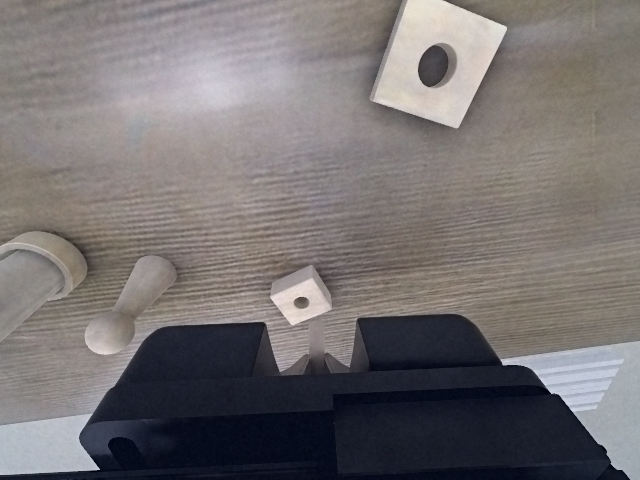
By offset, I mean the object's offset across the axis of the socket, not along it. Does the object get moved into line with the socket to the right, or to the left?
left

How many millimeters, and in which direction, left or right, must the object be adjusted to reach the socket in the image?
8 mm, left

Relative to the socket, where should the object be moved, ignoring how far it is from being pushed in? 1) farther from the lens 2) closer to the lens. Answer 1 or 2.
2
